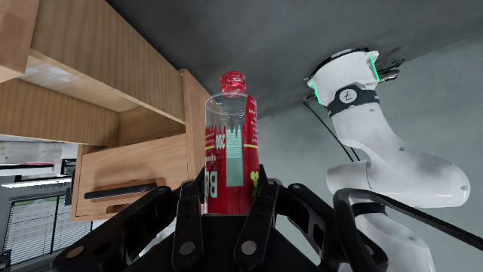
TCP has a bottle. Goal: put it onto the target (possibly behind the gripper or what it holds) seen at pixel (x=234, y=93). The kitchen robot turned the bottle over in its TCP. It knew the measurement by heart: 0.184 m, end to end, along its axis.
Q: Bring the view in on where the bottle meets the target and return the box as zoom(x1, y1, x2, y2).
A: zoom(160, 40, 300, 180)
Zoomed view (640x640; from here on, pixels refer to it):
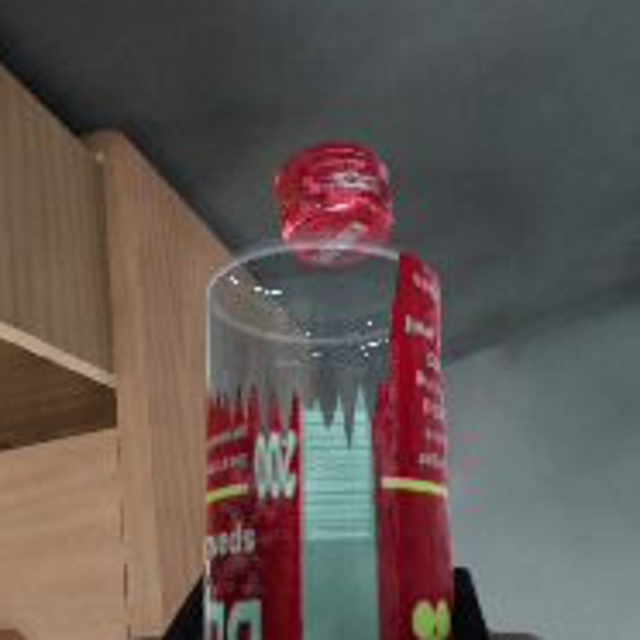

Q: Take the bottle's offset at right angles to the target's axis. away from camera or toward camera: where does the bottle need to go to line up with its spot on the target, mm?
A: away from camera, 2.5 mm

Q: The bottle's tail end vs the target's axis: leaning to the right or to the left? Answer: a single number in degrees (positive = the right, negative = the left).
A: -6.4

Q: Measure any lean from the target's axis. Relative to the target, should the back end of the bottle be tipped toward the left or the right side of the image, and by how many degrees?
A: Toward the right side, 6.4 degrees

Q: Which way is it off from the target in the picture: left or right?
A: Left

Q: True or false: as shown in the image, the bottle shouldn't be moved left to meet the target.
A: True

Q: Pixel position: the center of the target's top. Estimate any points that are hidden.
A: (339, 243)

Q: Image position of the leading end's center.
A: (323, 283)

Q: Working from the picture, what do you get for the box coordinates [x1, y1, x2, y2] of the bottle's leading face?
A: [215, 226, 428, 325]

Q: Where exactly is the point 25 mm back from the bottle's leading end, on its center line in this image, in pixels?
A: (325, 384)

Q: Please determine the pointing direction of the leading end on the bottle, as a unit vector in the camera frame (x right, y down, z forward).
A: [-0.03, -0.97, 0.23]

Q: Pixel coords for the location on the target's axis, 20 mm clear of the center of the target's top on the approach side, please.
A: (351, 319)

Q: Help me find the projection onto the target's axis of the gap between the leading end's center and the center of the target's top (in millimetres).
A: 11.1

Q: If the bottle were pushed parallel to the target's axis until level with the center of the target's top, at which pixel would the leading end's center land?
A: (317, 241)

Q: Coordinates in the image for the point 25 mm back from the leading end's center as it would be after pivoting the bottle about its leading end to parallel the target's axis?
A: (337, 383)
